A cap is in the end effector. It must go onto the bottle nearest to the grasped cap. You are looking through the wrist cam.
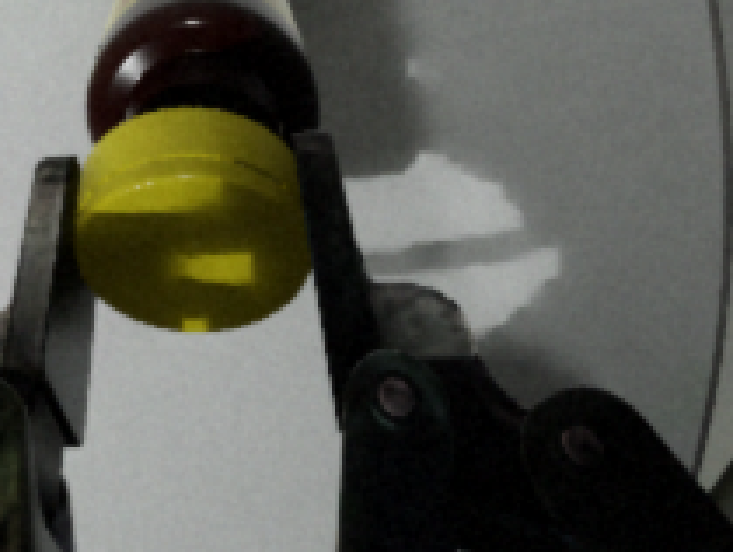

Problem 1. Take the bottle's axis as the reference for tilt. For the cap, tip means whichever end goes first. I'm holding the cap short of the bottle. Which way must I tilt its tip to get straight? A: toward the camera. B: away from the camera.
B
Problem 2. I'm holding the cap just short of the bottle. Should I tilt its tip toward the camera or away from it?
Away from the camera.
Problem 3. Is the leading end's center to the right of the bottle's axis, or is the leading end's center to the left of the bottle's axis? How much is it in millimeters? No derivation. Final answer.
2.0 mm left
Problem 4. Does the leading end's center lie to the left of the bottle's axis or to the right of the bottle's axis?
Left
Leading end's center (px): [191, 189]
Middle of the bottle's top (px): [202, 162]
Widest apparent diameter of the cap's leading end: 224 px
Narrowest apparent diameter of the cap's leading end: 156 px
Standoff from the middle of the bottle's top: 9.2 mm
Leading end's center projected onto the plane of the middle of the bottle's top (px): [192, 163]
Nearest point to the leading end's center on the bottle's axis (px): [203, 188]
